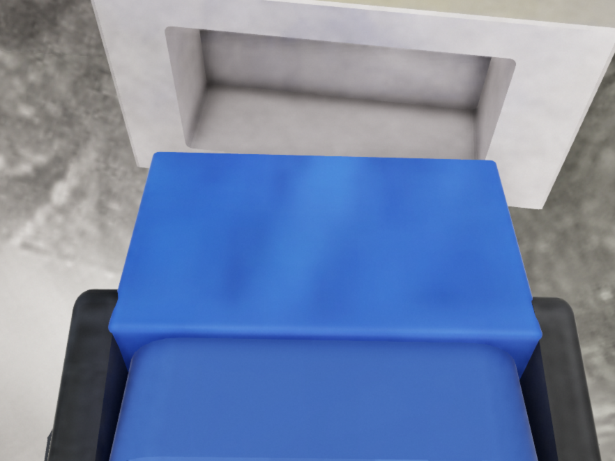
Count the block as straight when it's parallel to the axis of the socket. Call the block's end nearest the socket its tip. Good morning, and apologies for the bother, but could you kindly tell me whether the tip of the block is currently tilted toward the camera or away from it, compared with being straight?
Away
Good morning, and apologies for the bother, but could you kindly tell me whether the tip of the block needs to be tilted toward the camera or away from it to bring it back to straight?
Toward
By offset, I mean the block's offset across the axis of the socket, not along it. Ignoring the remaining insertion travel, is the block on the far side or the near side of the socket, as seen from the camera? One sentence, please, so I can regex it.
It is on the far side.
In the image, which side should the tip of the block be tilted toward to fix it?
Right
